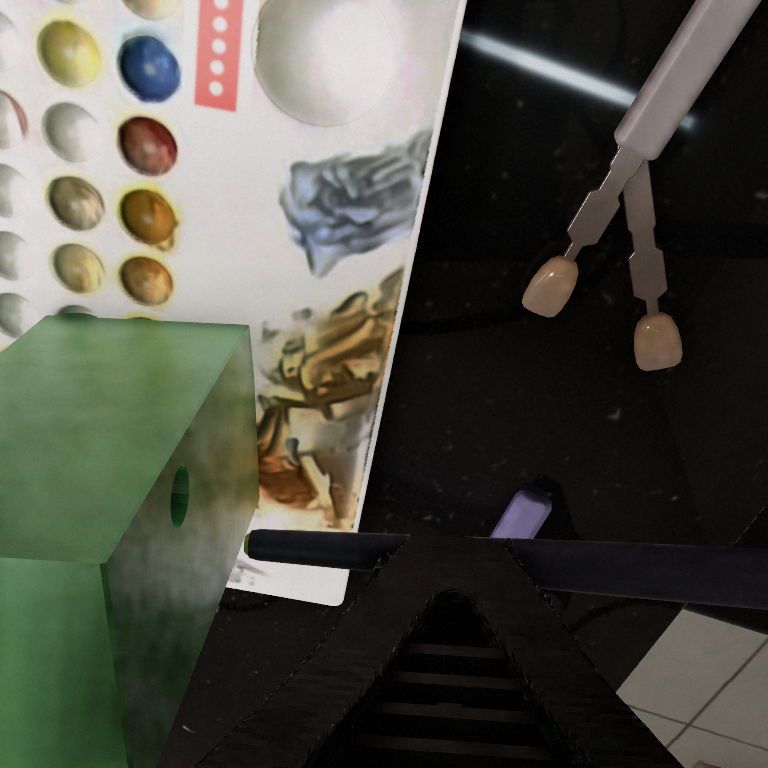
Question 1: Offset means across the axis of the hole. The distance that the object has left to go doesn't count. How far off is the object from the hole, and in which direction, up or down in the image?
6.6 mm down
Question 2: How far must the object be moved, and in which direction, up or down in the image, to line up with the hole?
6.6 mm up
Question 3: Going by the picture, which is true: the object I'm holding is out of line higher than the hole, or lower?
lower
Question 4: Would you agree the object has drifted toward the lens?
No
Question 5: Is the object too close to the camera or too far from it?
Too far
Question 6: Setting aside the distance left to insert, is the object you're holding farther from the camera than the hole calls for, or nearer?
Farther
